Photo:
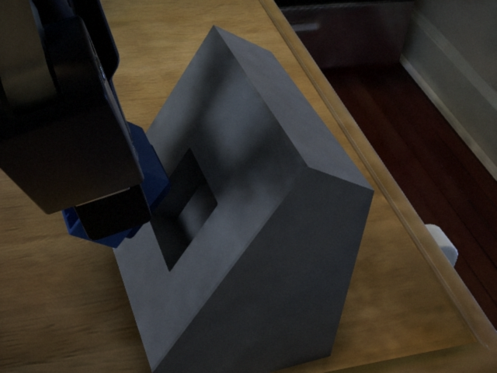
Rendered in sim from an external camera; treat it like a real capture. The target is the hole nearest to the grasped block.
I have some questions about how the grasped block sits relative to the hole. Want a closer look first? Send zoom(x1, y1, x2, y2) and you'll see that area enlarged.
zoom(20, 80, 280, 340)
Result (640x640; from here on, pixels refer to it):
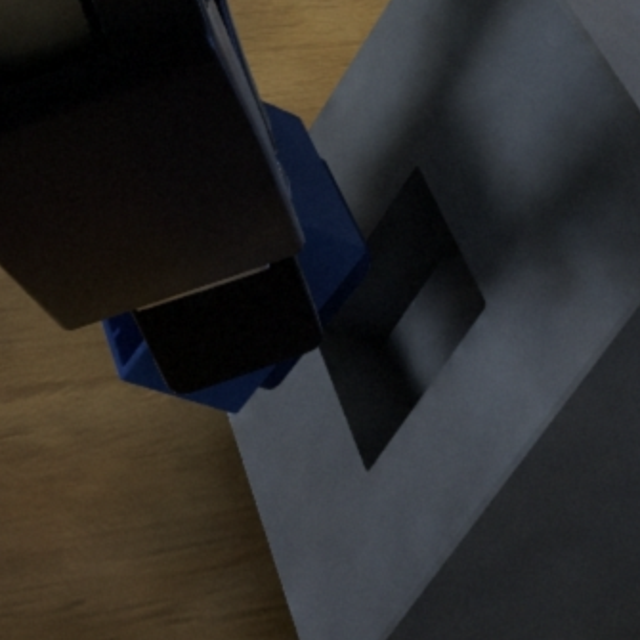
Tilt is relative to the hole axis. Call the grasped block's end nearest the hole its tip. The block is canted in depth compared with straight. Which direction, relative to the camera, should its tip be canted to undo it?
Toward the camera
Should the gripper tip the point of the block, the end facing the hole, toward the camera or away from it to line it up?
Toward the camera
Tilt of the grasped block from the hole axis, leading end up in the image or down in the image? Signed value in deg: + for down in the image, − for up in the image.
4
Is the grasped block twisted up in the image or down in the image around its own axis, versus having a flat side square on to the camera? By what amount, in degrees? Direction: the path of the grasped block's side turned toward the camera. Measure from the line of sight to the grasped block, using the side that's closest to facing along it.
down, 29°
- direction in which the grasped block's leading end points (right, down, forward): [0.70, 0.29, 0.65]
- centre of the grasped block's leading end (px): (296,272)
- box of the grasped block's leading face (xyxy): [222, 150, 378, 400]
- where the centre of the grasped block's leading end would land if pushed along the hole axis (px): (381,296)
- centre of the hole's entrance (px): (392,315)
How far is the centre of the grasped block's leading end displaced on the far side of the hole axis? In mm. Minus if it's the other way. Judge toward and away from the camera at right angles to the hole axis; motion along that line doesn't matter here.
4
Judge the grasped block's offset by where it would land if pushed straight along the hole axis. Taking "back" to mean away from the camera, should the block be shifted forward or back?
forward
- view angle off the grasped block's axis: 57°
